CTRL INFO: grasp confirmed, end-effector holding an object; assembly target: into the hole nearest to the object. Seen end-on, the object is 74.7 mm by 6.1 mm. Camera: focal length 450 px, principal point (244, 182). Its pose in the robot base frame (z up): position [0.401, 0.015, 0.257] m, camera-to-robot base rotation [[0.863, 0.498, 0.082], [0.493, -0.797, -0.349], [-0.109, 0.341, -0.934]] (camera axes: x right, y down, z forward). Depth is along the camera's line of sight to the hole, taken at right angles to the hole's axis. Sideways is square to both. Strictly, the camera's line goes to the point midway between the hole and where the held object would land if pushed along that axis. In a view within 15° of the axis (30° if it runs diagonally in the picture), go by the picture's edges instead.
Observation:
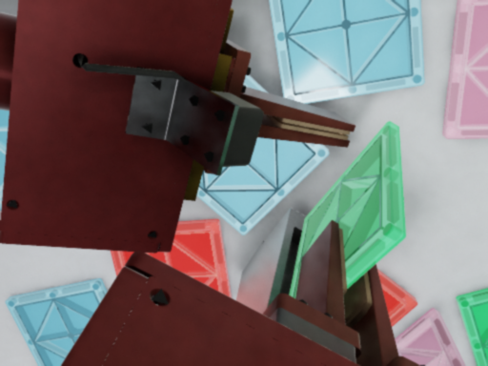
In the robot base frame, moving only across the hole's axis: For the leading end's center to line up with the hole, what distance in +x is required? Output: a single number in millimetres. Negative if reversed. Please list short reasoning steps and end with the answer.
Move right ≈ -0.3 mm, along [0.93, -0.09, 0.34]
Move away from the camera ≈ -5.2 mm, along [0.36, 0.23, -0.91]
x: -0.3 × 0.93 + -5.2 × 0.36 = -2.2 mm
Final answer: -2.2
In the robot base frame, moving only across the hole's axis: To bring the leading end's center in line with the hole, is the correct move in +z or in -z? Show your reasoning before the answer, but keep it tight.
Move right ≈ -0.3 mm, along [0.93, -0.09, 0.34]
Move away from the camera ≈ -5.2 mm, along [0.36, 0.23, -0.91]
z: -0.3 × 0.34 + -5.2 × -0.91 = 4.6 mm
Final answer: +z
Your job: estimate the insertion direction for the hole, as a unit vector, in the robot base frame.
[0.00, -0.97, -0.24]
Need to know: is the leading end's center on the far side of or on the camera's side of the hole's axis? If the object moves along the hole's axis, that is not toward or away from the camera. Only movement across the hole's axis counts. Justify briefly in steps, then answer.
Leading end at (299, 270), hole at (291, 278)
Gap along the axis ≈ 3.0 mm
Pushed straight in, it lands at (296, 273)
Its miss has a component of 6.9 px away from the camera
Scale that way ≈ 1.31 px/mm
Offset = 6.9 / 1.31 = 5.3 mm
Final answer: far side
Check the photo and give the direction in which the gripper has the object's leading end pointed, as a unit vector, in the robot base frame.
[0.00, -0.95, -0.31]
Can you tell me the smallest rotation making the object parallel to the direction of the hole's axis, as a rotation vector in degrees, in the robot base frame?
[-4, 0, 0]
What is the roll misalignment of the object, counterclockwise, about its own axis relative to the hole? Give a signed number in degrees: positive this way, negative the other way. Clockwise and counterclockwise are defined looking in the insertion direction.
1
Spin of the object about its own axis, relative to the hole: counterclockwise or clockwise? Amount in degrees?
1° counterclockwise
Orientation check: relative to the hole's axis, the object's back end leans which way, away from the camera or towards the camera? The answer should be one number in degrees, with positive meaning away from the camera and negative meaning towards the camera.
-4
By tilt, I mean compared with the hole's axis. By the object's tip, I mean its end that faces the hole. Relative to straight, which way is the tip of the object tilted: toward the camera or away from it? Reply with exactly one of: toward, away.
away
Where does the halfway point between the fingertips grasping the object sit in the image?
(335, 251)
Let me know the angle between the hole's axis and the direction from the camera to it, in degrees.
50
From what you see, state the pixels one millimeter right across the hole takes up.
2.1
